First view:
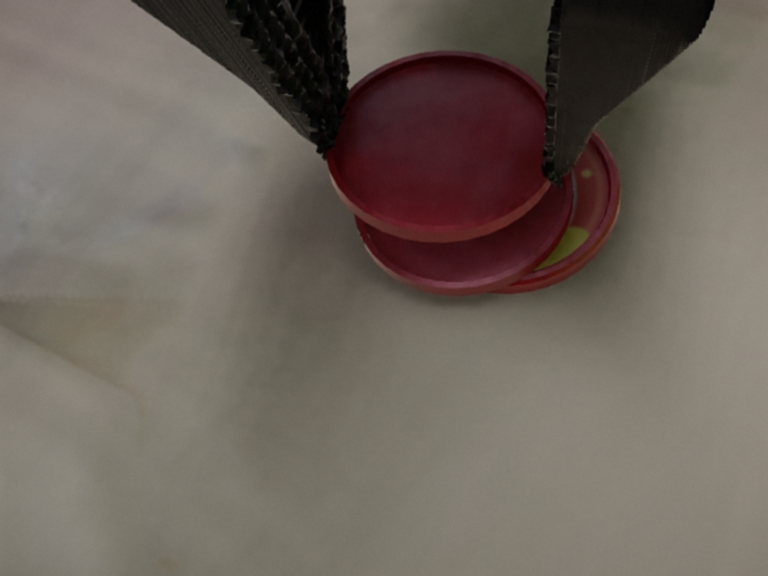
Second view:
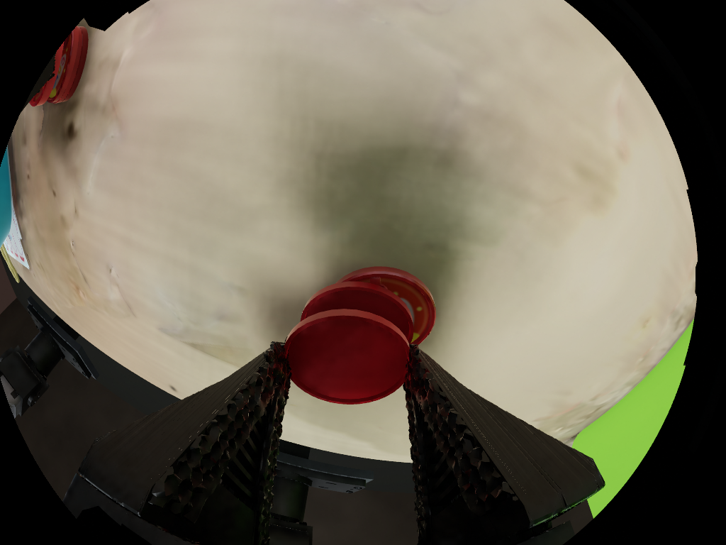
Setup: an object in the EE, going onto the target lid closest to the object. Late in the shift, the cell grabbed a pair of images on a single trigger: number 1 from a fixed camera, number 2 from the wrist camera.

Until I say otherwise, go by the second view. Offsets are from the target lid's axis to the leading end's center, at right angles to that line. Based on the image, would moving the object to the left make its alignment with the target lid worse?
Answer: Yes
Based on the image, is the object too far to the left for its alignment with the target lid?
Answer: Yes
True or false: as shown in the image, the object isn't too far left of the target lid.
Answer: False
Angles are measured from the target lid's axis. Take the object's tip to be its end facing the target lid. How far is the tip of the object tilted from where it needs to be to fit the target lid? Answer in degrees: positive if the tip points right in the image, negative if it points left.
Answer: -3°
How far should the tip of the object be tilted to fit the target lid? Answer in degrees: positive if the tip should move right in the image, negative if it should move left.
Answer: +3°
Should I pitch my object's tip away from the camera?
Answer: No.
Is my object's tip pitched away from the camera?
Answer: Yes.
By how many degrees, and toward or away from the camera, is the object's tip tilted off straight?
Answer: 5 degrees, away from the camera.
